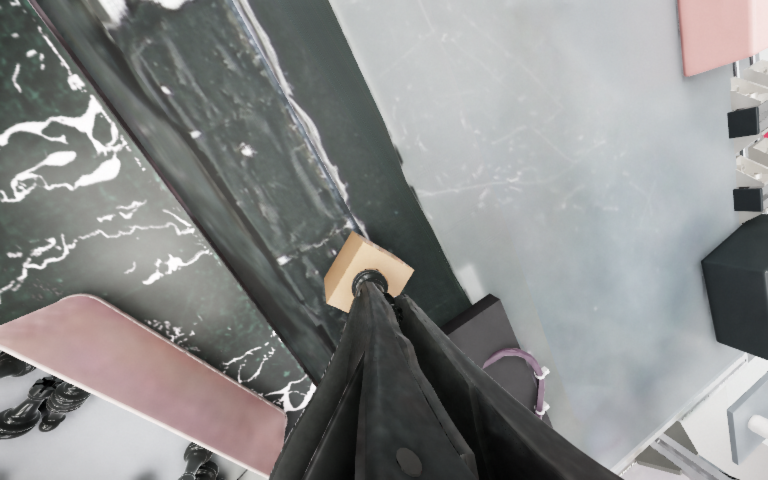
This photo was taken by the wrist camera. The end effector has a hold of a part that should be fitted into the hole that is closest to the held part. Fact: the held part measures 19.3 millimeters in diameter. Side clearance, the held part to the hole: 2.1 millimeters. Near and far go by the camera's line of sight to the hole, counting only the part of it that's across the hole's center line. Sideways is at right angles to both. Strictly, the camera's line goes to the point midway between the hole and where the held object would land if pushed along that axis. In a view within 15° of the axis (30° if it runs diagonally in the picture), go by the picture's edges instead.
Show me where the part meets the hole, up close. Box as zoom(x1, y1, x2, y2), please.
zoom(290, 230, 390, 330)
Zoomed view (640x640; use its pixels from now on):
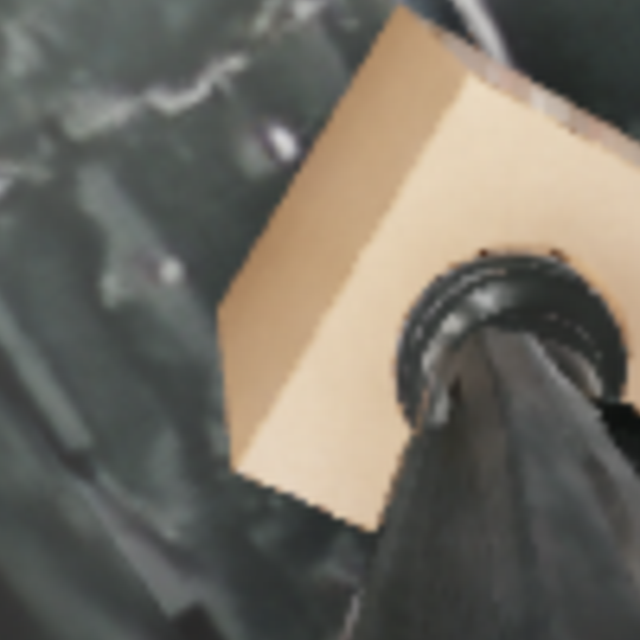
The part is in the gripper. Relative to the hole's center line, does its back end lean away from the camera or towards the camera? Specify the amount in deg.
Away, 0.8 degrees
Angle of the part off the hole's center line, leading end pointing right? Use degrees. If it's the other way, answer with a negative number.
-0.4
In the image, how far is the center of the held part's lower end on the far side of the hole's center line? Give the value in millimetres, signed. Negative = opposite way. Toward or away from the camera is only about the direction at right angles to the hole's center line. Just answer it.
-8.3
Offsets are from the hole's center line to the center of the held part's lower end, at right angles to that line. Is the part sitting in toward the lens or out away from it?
in
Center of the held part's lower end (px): (505, 358)
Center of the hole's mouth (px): (513, 361)
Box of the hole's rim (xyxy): [392, 244, 630, 475]
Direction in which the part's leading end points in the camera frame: [-0.27, -0.17, 0.95]
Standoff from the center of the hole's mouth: 17.7 mm
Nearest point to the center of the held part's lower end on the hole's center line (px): (556, 432)
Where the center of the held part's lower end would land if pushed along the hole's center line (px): (467, 294)
